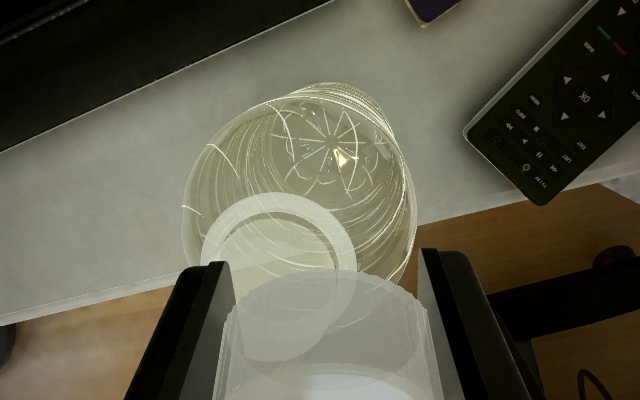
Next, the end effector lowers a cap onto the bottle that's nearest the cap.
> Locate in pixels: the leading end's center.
[328, 340]

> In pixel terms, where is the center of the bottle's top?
[264, 302]

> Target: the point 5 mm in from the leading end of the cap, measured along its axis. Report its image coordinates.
[328, 372]

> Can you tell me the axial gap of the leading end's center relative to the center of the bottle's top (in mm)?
16 mm

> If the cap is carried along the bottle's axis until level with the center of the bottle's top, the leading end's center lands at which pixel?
[334, 289]

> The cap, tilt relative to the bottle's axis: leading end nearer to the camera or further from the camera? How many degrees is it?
nearer, 21°

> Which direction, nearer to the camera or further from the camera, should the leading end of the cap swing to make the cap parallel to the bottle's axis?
further

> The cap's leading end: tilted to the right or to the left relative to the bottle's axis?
left

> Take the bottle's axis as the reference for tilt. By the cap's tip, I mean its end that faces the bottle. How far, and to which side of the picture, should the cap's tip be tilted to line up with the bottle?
10° to the right

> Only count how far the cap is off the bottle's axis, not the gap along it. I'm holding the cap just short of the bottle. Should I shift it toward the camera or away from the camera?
I should shift it away from the camera.

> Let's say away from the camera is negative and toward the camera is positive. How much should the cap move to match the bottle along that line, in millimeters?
-6 mm

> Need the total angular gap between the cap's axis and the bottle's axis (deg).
23°
